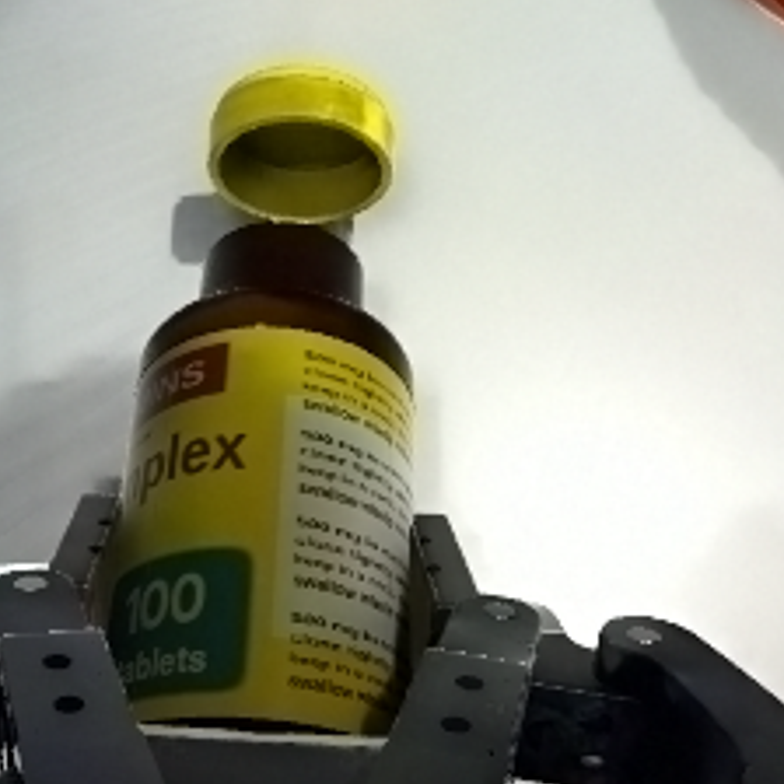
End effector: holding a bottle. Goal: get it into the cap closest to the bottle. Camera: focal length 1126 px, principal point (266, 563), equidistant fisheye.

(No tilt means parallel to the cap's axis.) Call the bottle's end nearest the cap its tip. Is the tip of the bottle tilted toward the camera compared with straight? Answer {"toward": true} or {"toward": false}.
{"toward": false}
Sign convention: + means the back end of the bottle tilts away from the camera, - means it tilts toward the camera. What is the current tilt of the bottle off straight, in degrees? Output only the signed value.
-11
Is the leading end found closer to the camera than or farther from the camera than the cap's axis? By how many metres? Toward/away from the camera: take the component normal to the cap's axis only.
0.0096 m closer
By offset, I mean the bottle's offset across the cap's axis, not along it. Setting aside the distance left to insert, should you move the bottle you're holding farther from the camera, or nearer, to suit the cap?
Farther
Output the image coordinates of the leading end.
(282, 277)
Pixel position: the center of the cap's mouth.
(299, 172)
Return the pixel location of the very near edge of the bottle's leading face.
(285, 221)
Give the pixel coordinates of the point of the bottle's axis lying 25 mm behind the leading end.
(276, 379)
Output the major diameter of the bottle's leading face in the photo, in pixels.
161
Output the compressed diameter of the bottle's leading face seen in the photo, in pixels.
106
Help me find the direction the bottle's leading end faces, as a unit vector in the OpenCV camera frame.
[0.06, -0.89, 0.46]
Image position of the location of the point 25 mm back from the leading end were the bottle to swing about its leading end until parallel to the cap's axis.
(275, 393)
